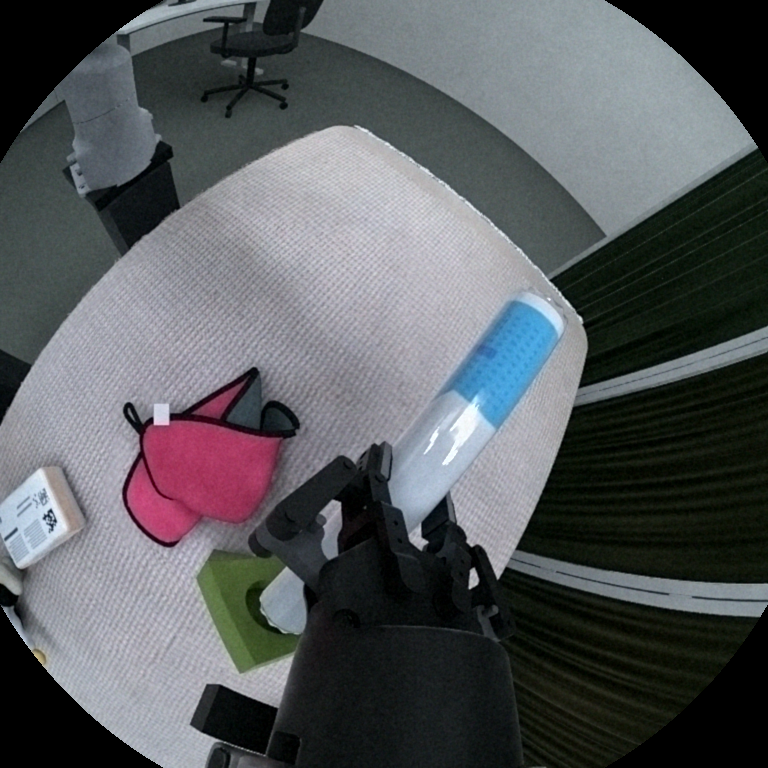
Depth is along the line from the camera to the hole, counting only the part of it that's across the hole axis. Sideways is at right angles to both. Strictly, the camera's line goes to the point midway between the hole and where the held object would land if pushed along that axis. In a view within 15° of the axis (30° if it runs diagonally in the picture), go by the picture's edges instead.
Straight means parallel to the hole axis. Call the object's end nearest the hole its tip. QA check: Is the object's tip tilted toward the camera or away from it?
The tip is tilted 8° toward the camera.
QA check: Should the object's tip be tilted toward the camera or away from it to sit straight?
The tip should be tilted 8° away from the camera.
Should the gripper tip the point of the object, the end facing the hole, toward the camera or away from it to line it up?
Away from it
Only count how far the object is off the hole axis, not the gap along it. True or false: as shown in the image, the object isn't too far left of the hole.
True
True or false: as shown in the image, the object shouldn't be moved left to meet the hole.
False
